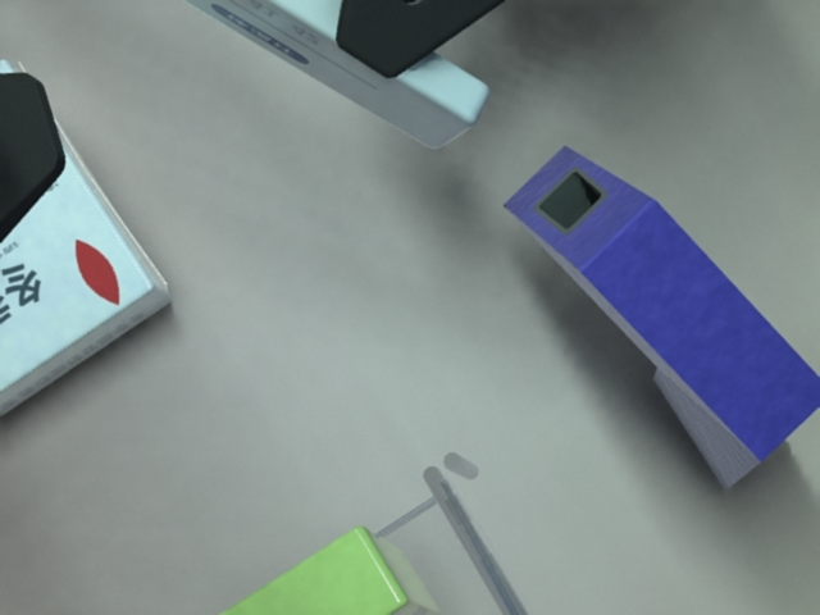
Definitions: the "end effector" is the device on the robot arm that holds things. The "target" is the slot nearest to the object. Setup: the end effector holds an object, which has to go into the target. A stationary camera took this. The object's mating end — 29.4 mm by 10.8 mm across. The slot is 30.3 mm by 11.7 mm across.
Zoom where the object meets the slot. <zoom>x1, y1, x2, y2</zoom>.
<zoom>230, 0, 670, 440</zoom>
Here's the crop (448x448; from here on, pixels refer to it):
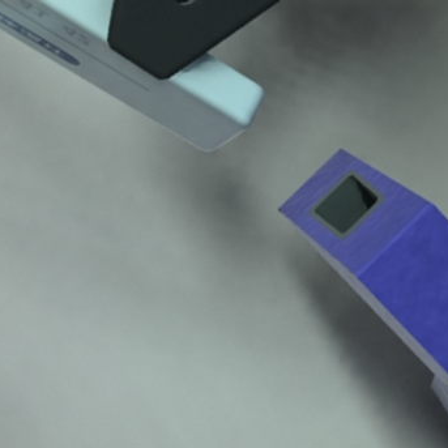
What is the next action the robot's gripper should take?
Swing the object's tail end 15 degrees right, pivoting on its leading end. Roll it 21 degrees clockwise, as seen from its tail end. Shift the object 0.0048 m right. Then guide it straight in.
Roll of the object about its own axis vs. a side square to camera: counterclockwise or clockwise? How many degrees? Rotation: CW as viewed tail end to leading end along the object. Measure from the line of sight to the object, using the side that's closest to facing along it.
Counterclockwise, 20 degrees
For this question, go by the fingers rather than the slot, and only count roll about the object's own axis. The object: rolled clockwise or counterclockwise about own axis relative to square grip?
Counterclockwise
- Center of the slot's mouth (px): [347, 203]
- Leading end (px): [241, 123]
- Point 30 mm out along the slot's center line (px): [253, 103]
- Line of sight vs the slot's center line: 74 degrees
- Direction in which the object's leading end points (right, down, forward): [0.84, 0.49, 0.23]
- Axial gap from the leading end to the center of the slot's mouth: 0.0287 m
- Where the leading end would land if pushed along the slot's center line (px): [331, 218]
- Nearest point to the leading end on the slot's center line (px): [257, 107]
